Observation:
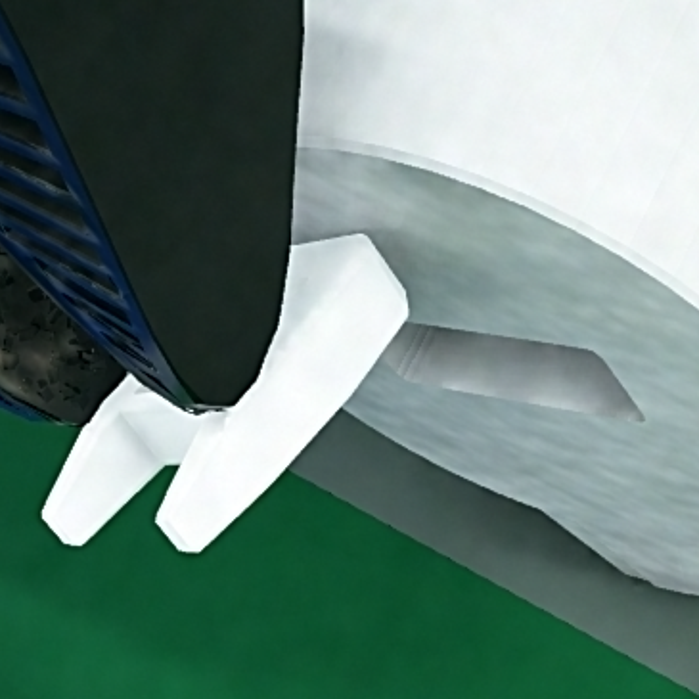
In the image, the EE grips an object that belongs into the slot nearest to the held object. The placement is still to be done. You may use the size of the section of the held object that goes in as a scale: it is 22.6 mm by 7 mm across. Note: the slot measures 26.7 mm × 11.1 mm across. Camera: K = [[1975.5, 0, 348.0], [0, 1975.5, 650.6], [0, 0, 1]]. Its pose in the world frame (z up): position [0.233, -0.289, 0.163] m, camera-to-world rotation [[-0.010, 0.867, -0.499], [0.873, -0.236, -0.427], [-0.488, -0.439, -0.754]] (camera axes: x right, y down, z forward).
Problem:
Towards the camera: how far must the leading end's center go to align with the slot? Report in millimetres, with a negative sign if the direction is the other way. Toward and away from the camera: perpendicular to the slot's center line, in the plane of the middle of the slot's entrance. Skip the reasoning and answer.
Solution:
-7.0

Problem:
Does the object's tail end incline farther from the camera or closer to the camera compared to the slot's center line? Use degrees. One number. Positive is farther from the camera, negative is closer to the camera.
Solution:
-8

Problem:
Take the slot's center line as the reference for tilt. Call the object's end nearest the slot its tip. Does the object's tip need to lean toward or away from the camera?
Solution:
It needs to lean toward the camera.

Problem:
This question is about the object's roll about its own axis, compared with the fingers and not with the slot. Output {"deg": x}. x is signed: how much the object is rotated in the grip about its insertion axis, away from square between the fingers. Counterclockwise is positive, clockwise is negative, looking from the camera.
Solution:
{"deg": -2}

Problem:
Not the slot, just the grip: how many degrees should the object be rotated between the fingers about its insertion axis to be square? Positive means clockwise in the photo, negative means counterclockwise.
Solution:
-2°

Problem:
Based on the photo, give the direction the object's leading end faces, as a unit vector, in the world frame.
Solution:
[-0.79, 0.55, -0.26]

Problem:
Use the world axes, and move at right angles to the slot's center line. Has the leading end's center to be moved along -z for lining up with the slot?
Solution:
yes

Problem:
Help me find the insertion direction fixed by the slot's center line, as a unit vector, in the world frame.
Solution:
[-0.87, 0.49, 0.00]

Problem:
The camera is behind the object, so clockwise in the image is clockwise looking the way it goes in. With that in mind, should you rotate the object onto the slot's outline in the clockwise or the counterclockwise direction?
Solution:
Rotate it in the clockwise direction.

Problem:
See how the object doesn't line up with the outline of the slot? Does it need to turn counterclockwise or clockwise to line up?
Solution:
clockwise

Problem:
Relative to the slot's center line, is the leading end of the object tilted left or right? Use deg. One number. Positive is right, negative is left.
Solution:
14

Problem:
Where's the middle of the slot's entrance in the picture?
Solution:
(492, 366)

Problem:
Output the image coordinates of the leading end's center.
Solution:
(347, 269)

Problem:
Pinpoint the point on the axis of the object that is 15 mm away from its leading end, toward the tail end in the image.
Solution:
(229, 391)

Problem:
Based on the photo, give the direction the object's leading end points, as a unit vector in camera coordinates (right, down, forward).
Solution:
[0.62, -0.70, 0.36]

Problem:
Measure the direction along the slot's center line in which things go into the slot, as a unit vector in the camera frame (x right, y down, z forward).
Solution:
[0.44, -0.87, 0.22]

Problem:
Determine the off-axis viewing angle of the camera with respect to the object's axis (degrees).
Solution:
61

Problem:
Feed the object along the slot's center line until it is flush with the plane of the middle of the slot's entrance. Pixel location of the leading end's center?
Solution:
(354, 256)
